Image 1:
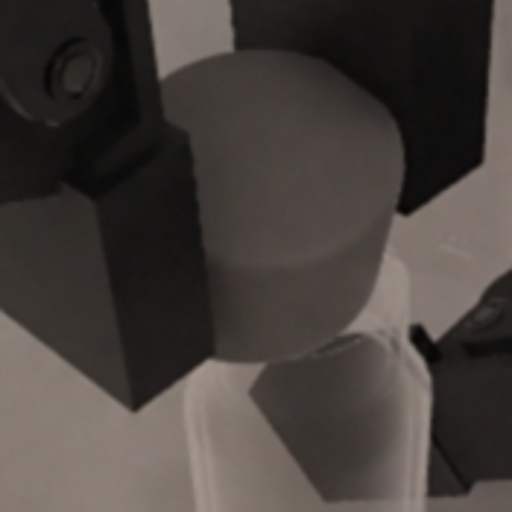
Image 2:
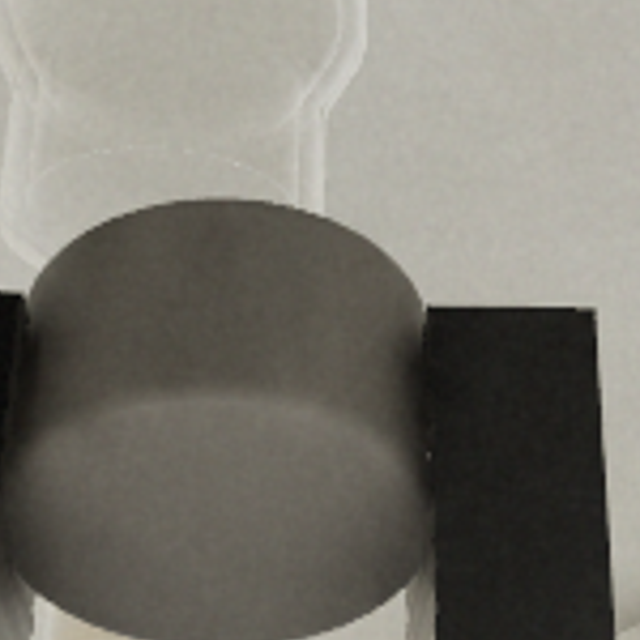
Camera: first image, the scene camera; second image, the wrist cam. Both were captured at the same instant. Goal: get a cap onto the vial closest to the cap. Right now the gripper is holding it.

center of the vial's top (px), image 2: [160, 252]
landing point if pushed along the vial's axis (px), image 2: [228, 277]
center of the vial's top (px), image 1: [300, 278]
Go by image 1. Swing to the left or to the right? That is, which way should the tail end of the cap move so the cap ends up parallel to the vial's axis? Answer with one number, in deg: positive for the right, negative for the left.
-8
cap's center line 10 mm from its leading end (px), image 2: [215, 497]
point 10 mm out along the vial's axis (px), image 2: [146, 439]
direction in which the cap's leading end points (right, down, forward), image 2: [-0.01, -0.68, 0.74]
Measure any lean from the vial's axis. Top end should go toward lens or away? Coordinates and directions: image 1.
away
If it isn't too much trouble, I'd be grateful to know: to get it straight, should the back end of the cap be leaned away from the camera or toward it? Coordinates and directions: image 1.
Away
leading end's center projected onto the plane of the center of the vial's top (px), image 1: [246, 287]
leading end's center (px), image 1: [244, 259]
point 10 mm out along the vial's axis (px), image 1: [295, 177]
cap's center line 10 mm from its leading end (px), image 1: [257, 170]
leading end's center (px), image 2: [226, 330]
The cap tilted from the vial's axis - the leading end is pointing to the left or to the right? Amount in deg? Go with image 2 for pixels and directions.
right, 1 degree
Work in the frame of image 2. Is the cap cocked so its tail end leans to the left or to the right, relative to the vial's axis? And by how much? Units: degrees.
left, 1 degree
